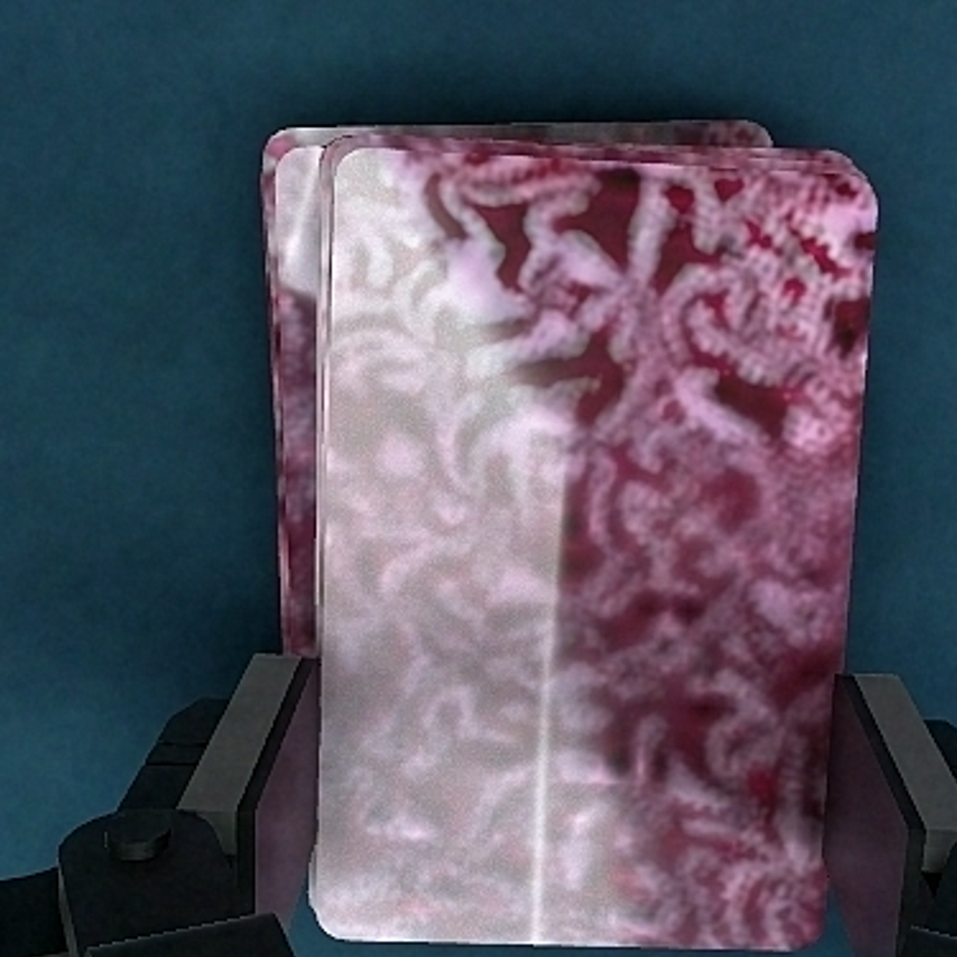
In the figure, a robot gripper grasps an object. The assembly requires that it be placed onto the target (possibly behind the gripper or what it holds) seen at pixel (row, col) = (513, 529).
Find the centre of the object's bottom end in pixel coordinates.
(580, 542)

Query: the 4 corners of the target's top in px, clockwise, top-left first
(259, 125), (789, 132), (752, 833), (288, 867)

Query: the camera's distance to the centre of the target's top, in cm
17.8 cm

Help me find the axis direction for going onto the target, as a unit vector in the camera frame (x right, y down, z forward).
[-0.18, -0.26, 0.95]

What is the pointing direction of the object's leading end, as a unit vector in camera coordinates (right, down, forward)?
[-0.05, -0.14, 0.99]

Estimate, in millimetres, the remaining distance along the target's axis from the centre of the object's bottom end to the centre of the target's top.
12.3 mm

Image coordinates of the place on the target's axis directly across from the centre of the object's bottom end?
(541, 549)

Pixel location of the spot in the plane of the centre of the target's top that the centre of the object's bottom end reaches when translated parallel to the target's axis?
(565, 507)

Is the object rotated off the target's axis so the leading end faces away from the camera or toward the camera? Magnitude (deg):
Away, 9°

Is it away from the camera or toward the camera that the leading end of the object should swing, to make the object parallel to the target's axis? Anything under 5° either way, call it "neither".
Toward

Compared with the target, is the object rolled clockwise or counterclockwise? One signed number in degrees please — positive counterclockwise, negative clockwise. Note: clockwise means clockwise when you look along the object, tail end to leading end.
-1

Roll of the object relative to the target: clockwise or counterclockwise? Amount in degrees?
Clockwise, 1°

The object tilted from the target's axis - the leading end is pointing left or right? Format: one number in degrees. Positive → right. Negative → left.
+4

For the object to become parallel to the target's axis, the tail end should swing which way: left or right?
Right
